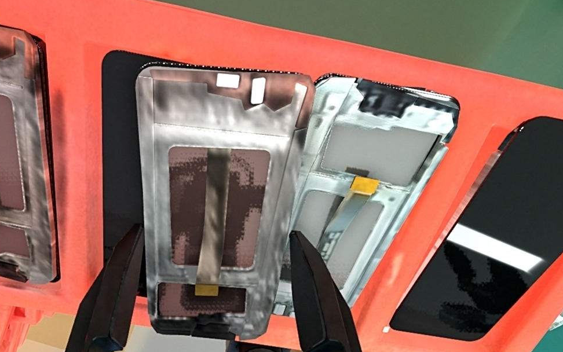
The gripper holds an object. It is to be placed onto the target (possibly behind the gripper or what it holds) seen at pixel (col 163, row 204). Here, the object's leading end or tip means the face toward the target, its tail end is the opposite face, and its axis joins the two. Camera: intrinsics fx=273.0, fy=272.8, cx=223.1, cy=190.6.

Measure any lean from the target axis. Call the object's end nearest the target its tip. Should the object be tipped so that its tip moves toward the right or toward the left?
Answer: Its tip should move toward the right.
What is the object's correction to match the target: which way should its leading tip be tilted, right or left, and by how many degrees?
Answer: Right, 5 degrees
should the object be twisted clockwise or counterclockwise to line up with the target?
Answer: clockwise
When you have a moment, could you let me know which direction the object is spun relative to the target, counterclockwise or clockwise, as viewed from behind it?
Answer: Counterclockwise
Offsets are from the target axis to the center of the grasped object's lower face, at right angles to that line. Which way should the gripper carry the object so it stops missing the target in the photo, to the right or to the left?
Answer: It should carry it to the left.
